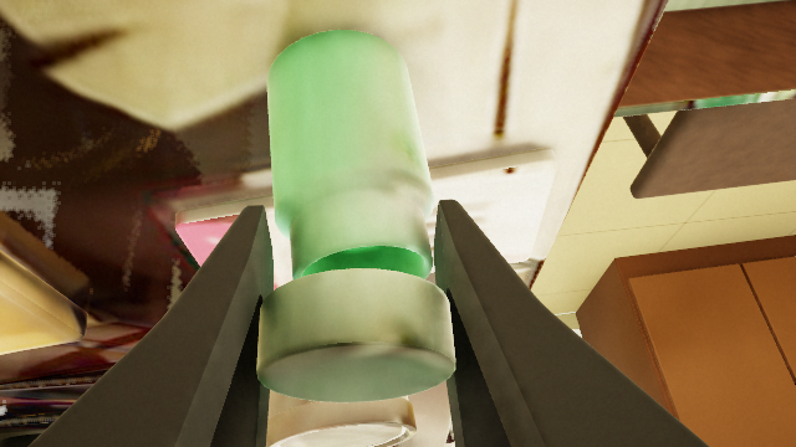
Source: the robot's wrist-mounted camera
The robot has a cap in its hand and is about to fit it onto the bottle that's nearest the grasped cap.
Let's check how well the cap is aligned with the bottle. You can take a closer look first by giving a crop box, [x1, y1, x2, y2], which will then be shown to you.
[100, 67, 480, 447]
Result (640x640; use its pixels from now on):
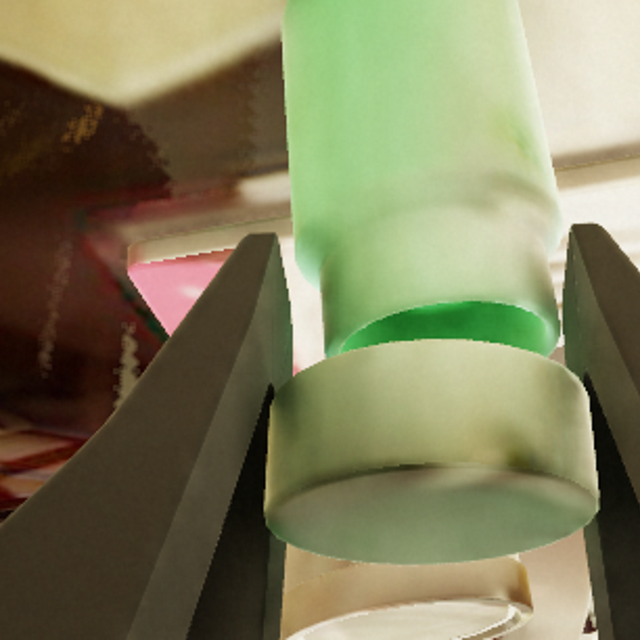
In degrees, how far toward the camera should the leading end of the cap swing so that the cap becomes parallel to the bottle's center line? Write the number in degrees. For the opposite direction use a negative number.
1
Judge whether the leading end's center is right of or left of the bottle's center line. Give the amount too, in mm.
left, 2.0 mm
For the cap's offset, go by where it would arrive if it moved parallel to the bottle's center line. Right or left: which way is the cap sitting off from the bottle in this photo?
left
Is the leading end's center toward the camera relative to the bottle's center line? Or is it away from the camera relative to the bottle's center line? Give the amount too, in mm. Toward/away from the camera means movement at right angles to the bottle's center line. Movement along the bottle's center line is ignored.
toward, 7.9 mm
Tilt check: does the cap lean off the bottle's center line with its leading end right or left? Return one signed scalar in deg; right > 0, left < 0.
5
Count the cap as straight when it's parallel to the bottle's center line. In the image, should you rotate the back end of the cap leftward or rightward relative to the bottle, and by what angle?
Rightward, 5°
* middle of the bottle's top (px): (445, 353)
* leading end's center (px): (431, 407)
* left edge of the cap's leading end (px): (272, 416)
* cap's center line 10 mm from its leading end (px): (433, 511)
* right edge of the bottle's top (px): (563, 337)
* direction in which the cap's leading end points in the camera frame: [-0.06, -0.86, 0.51]
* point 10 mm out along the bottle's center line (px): (457, 443)
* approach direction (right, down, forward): [-0.15, -0.86, 0.49]
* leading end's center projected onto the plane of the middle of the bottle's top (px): (420, 322)
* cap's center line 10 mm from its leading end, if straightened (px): (443, 511)
